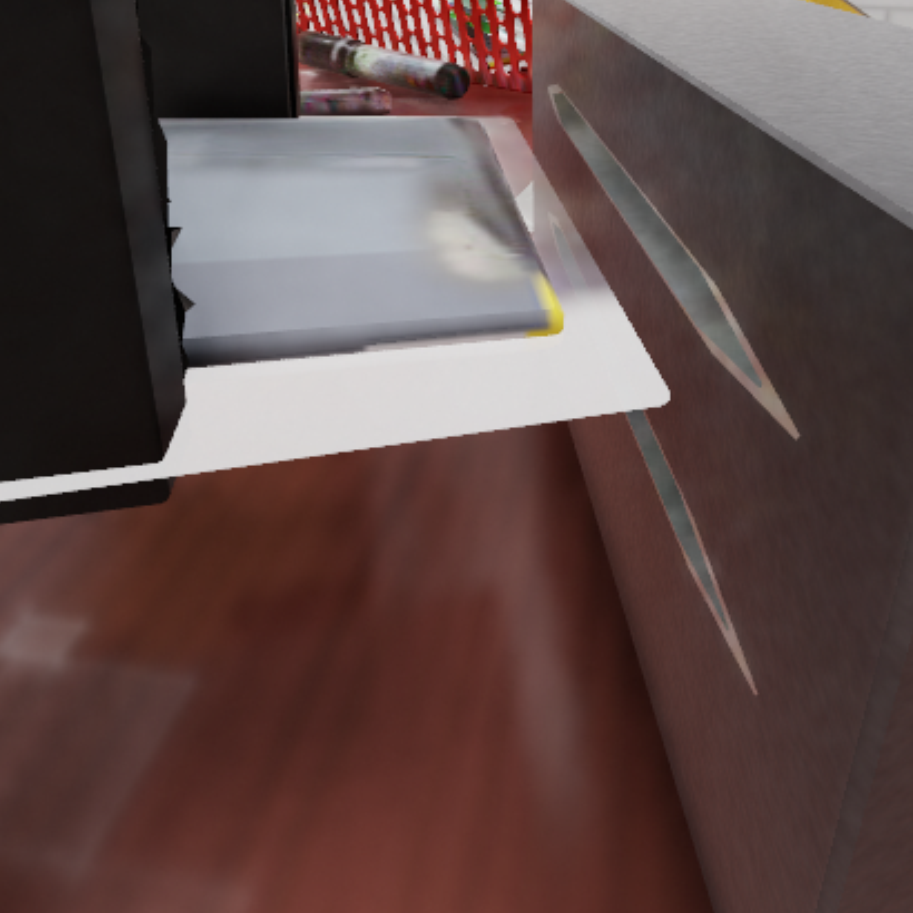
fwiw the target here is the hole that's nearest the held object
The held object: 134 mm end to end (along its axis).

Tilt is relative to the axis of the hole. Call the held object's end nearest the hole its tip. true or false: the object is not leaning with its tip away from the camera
false

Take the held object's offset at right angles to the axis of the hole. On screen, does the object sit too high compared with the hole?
No

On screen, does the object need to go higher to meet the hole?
Yes

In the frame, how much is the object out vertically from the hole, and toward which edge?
2.6 mm, toward the bottom edge

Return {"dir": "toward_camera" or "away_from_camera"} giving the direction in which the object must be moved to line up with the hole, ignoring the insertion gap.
{"dir": "toward_camera"}
